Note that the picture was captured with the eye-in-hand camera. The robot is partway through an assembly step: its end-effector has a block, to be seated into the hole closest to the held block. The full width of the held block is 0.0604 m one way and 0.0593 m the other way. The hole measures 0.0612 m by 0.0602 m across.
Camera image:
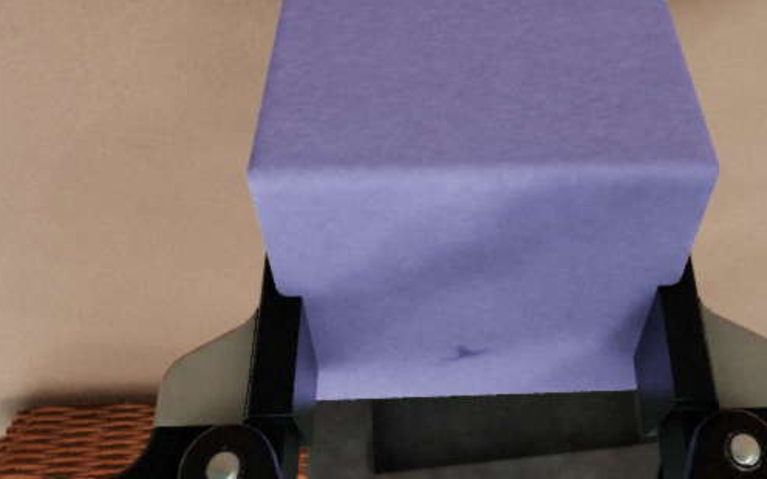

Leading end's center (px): (470, 259)
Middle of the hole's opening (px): (500, 317)
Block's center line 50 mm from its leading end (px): (477, 81)
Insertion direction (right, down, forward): [-0.04, 0.56, 0.83]
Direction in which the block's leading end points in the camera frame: [-0.04, 0.70, 0.71]
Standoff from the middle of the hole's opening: 24.3 mm
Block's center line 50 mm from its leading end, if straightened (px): (474, 125)
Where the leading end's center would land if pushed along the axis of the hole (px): (469, 302)
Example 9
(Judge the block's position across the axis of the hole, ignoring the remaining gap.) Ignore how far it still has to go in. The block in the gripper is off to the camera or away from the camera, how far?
Away from the camera, 2.8 mm.
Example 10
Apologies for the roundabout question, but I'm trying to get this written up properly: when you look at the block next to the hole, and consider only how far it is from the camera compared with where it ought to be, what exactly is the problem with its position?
It's too far from the camera
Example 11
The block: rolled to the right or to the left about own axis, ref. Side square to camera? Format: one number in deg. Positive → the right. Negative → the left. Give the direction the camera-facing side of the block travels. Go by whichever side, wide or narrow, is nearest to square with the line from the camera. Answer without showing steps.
3.7
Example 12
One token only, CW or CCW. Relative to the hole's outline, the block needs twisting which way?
CCW
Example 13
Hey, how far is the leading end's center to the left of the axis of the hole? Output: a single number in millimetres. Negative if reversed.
7.3
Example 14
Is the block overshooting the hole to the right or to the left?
left
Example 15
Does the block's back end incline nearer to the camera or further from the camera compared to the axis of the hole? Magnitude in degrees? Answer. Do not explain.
Further, 10.4°
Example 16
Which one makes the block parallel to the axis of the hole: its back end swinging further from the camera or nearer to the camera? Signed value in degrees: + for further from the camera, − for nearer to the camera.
-10.4
